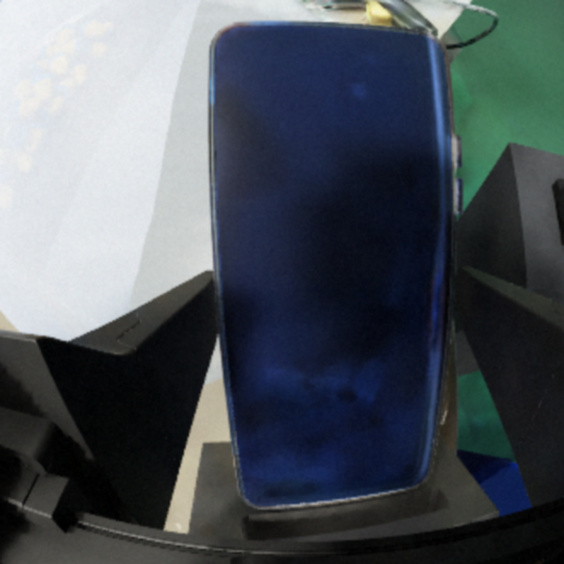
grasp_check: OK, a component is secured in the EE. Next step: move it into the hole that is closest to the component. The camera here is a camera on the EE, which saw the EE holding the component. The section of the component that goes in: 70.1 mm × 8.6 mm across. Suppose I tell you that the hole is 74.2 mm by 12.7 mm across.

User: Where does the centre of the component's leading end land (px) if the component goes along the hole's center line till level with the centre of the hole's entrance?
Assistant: [337, 498]
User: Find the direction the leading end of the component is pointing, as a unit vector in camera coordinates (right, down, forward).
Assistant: [0.03, 0.99, 0.12]
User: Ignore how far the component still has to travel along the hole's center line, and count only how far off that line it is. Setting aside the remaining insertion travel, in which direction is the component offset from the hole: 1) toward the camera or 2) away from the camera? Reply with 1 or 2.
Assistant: 2
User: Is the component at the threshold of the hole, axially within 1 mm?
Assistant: Yes
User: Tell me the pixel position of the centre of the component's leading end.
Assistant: [337, 497]
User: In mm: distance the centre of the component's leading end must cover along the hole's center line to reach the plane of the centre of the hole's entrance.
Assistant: 0.9 mm
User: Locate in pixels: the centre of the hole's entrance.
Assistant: [348, 517]
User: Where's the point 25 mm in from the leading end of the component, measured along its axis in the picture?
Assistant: [339, 447]
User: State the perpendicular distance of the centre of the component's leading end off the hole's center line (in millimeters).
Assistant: 10.3
